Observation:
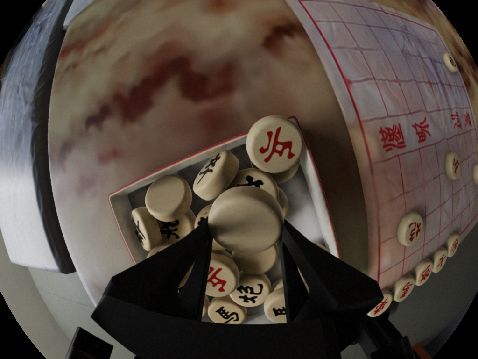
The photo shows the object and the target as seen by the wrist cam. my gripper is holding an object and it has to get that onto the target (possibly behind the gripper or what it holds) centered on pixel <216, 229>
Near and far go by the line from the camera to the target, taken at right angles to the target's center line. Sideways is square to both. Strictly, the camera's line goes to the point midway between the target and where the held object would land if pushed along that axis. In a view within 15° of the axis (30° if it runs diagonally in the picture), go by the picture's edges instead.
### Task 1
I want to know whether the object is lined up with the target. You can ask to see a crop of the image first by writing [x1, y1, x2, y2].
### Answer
[160, 110, 340, 290]
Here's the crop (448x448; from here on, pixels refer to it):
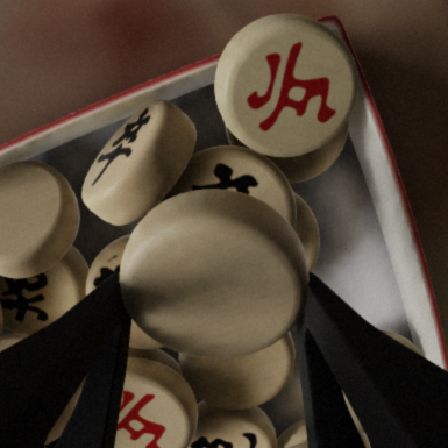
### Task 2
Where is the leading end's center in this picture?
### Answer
(216, 261)
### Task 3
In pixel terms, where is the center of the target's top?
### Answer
(141, 297)
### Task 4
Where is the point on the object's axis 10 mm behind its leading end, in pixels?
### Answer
(213, 285)
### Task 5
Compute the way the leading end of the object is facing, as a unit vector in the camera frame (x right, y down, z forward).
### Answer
[0.09, -0.44, 0.90]
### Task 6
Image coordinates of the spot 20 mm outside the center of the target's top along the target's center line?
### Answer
(130, 315)
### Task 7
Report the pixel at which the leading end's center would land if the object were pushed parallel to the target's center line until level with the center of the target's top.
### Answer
(218, 231)
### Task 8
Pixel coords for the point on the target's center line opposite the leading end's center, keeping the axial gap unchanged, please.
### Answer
(113, 345)
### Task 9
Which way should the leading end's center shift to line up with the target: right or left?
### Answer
Left
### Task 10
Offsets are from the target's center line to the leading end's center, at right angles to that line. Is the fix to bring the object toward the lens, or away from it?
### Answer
Away from the lens, 34 mm.
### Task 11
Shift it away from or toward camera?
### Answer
Away
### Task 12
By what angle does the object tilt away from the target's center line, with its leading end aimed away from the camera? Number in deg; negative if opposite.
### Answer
-23
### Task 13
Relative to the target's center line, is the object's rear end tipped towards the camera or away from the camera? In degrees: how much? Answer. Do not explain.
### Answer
23° away
